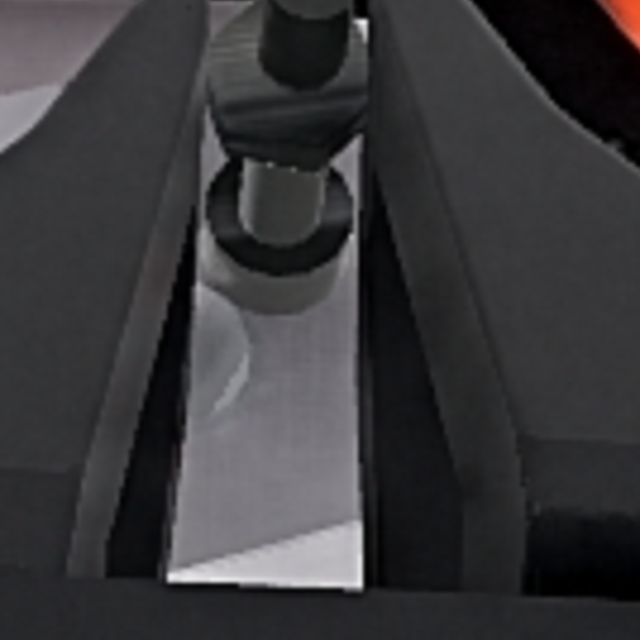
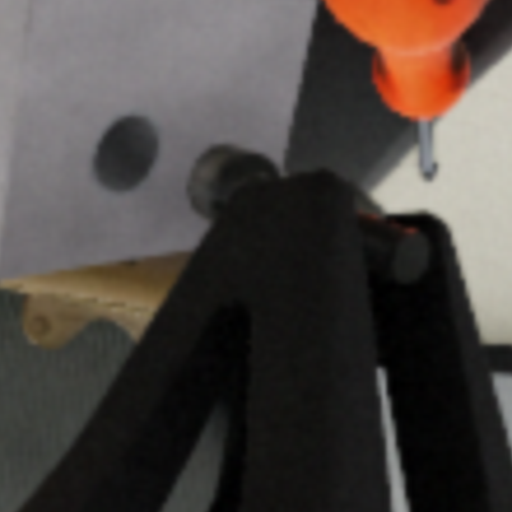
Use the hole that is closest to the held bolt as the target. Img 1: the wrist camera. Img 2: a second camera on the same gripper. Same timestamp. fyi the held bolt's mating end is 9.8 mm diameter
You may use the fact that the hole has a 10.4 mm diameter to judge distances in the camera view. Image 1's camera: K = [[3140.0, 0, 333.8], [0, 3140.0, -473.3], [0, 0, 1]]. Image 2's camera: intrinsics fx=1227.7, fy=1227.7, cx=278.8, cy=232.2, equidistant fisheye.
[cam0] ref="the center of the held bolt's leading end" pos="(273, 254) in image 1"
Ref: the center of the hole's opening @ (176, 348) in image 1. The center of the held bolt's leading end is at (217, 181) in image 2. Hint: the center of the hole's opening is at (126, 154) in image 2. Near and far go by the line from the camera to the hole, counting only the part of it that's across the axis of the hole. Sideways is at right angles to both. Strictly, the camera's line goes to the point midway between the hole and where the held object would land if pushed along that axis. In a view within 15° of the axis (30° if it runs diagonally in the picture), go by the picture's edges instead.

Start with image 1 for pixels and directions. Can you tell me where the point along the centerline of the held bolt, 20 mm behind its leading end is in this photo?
(295, 94)

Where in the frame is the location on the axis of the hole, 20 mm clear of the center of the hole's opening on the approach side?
(247, 219)

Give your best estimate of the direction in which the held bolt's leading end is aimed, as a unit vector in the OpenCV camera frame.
[-0.08, 0.66, 0.75]

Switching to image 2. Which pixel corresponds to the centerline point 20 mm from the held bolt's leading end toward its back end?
(327, 224)

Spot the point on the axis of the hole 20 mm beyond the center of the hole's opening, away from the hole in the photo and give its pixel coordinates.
(240, 210)

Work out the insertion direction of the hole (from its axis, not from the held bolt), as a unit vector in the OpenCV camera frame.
[-0.72, -0.36, 0.60]

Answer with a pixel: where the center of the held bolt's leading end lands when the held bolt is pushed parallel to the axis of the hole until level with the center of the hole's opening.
(151, 149)

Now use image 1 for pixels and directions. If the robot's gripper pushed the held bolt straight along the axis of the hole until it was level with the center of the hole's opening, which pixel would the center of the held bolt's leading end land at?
(230, 330)

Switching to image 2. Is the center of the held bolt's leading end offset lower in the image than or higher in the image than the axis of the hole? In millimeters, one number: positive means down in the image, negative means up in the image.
-1.9

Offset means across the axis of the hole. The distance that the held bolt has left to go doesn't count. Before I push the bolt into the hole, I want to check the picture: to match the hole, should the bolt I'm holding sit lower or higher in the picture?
lower

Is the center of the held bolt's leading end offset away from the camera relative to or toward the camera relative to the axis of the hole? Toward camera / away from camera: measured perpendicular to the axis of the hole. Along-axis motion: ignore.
Away

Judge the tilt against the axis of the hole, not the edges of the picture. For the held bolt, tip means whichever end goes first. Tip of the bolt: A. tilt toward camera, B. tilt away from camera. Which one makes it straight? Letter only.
A

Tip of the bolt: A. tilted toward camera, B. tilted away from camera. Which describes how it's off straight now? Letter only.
B

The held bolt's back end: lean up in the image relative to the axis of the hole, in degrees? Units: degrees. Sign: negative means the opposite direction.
3

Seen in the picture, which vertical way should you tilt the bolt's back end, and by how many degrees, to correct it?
Down, 3°

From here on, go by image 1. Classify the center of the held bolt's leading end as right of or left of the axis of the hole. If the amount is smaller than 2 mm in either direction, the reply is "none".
Right

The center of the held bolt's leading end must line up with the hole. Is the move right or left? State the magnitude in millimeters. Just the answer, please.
Left, 2.6 mm

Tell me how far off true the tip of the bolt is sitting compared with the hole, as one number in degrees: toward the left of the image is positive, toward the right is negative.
-11°

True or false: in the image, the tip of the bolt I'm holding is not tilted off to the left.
True
